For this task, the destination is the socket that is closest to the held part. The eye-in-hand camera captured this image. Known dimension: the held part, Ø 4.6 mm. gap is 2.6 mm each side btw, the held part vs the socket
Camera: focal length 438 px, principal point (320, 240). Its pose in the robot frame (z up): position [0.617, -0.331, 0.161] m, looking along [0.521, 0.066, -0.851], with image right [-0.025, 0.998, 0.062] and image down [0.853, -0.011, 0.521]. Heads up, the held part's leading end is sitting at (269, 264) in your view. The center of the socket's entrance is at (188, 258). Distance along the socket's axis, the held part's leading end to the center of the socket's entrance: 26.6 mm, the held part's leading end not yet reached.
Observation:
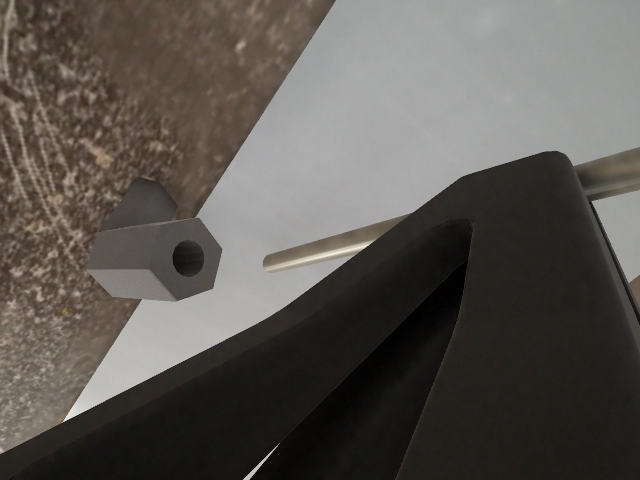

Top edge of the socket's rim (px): (188, 239)
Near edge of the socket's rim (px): (172, 258)
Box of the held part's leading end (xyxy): [260, 254, 277, 274]
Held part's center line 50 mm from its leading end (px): (454, 216)
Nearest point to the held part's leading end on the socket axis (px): (257, 256)
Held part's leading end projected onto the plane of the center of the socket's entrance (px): (200, 265)
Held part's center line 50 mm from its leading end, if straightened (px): (485, 261)
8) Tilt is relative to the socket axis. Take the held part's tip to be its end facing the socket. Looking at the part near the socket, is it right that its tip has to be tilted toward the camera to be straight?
Yes
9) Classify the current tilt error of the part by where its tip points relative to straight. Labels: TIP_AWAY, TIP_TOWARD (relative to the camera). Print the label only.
TIP_AWAY
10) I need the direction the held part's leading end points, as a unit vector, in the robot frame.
[0.56, -0.59, -0.58]
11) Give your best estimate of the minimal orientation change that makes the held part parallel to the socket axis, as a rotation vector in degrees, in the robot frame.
[-6, 5, -11]
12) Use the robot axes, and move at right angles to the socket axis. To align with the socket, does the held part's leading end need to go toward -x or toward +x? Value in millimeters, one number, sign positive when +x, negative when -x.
-3.1
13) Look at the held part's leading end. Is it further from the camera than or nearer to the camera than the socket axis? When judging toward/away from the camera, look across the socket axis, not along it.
Further
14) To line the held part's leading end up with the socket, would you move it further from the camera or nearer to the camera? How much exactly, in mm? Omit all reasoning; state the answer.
Nearer, 3.7 mm
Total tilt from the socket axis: 13°
